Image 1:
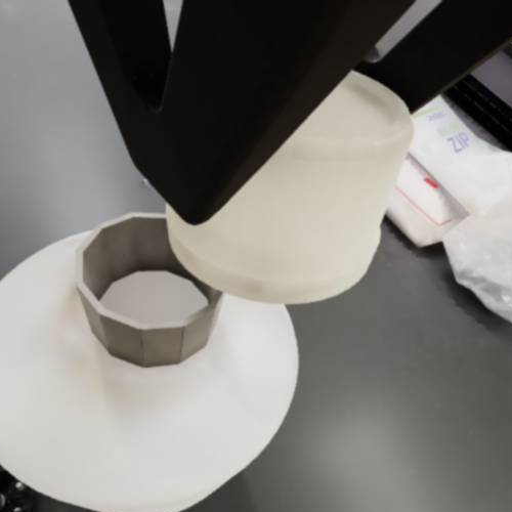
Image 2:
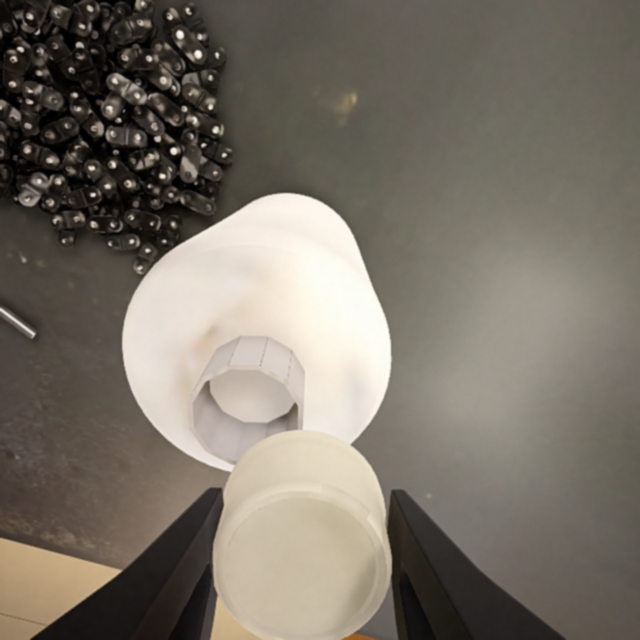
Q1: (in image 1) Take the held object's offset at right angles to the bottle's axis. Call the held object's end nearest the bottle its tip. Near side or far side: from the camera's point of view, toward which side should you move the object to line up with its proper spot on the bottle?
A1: Near side

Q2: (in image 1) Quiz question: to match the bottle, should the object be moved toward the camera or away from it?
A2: Toward it

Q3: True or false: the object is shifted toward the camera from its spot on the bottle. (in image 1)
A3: False

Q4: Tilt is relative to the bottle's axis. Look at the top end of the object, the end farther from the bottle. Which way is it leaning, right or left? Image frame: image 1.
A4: Left

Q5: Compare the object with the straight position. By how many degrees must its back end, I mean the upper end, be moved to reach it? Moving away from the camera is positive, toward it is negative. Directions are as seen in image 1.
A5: -8°

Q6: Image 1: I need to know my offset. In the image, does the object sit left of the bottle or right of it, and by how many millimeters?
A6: Right of it, 23 mm

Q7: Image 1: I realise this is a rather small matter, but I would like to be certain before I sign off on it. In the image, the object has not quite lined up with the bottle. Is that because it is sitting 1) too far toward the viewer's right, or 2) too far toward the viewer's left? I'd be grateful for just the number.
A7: 1
